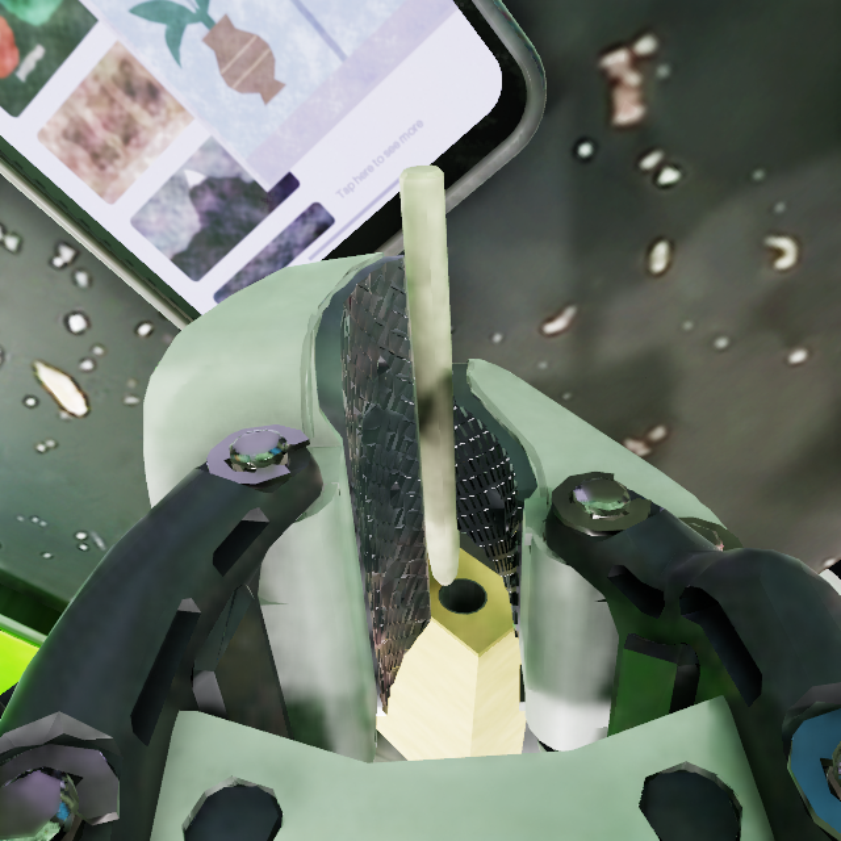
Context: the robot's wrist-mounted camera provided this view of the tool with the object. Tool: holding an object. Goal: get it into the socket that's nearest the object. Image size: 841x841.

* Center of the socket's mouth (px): (462, 595)
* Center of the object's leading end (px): (445, 581)
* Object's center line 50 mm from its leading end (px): (429, 323)
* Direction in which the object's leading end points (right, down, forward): [0.06, 0.86, 0.51]
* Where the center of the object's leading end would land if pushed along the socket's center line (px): (445, 589)
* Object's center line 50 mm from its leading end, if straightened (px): (457, 329)
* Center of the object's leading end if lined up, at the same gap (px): (463, 588)
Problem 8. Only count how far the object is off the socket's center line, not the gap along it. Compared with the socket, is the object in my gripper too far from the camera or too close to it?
It's too far from the camera.
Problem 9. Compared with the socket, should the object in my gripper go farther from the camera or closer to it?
It should go closer to the camera.
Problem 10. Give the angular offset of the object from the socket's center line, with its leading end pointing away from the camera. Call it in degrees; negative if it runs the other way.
-2
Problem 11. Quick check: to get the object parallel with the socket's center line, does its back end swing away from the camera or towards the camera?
Towards
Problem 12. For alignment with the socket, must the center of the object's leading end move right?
Yes
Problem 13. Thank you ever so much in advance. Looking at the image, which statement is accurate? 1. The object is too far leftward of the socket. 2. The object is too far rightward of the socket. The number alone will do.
1
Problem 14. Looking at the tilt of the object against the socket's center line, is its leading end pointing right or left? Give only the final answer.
Right
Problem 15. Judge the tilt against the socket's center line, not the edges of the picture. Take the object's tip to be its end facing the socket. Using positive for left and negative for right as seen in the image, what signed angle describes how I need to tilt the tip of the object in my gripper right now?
5°
